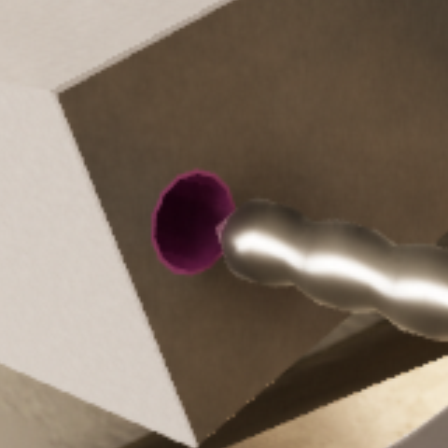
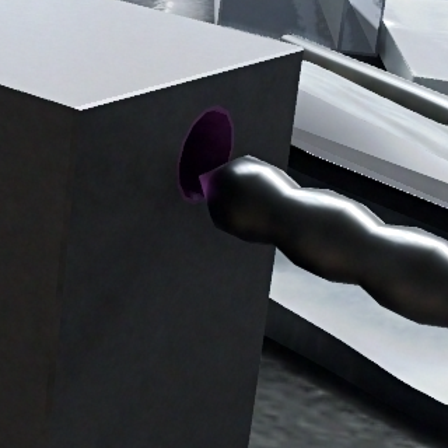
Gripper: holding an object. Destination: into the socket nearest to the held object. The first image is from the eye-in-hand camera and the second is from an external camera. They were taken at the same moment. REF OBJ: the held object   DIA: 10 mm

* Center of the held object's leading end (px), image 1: [215, 227]
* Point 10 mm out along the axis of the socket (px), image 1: [252, 238]
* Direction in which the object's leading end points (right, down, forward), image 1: [-0.84, -0.25, 0.48]
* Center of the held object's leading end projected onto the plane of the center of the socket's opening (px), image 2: [195, 175]
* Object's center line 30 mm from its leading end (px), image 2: [403, 268]
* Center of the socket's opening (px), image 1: [194, 223]
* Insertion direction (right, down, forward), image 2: [-0.78, -0.24, 0.58]

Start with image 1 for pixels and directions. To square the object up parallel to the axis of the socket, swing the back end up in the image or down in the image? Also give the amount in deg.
Up, 1.2°

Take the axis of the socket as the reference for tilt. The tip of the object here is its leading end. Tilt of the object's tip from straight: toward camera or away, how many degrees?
Toward, 5.8°

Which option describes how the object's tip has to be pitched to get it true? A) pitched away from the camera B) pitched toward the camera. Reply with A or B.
A
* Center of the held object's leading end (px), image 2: [198, 176]
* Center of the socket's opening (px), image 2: [206, 155]

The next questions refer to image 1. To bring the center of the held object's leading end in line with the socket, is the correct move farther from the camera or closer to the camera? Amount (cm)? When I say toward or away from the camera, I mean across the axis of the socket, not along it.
Closer, 0.3 cm
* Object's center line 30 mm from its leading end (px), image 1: [418, 287]
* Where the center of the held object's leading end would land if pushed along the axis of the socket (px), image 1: [213, 226]
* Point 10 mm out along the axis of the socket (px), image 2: [273, 176]

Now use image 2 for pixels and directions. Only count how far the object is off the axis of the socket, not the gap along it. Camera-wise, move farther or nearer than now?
Farther

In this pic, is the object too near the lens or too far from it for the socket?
Too near
